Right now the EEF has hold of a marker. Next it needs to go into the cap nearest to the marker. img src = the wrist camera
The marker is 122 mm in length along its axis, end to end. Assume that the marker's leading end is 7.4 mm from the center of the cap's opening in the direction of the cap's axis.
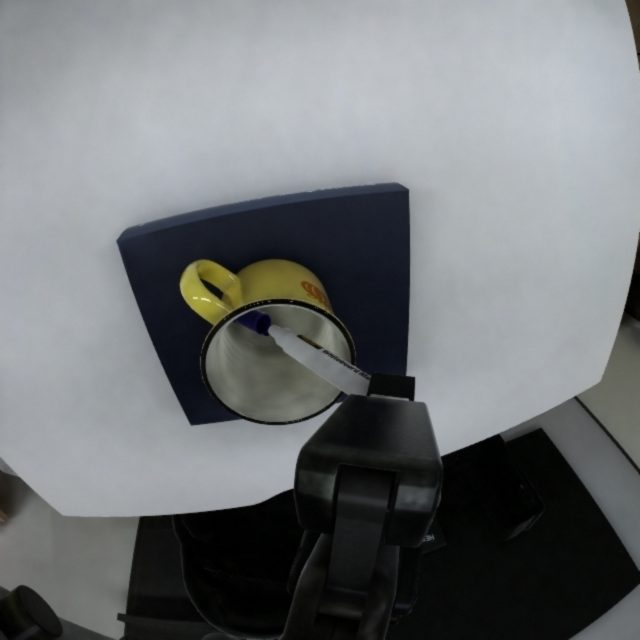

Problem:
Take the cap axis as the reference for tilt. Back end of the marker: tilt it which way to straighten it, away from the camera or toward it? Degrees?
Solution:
Away from the camera, 6°

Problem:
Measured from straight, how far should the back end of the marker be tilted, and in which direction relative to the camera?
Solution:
6°, away from the camera

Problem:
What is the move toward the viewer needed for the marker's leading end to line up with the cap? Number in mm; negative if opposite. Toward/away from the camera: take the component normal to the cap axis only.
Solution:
-4.7

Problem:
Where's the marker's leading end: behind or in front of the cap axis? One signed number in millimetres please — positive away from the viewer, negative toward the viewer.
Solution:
-4.7

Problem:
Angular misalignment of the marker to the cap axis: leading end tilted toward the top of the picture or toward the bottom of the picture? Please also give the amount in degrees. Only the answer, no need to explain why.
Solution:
up, 6°

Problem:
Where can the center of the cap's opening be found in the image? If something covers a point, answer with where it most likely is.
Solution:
(263, 324)

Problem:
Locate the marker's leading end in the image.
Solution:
(266, 325)

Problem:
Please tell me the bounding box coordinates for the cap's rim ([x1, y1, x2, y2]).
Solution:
[256, 315, 269, 332]

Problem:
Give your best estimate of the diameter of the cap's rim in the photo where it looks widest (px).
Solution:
18 px

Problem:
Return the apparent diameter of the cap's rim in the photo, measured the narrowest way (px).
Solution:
12 px

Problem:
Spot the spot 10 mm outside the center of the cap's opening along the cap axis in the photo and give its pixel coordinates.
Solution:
(272, 328)

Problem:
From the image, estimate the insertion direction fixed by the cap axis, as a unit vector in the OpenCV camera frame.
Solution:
[-0.78, -0.29, 0.56]

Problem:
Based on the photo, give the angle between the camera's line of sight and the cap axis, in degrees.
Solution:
47°

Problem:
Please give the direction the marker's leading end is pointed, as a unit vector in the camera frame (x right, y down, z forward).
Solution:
[-0.67, -0.36, 0.65]

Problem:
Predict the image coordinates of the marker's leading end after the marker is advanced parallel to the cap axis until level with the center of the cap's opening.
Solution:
(259, 322)

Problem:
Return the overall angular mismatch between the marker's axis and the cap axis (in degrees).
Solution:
8°
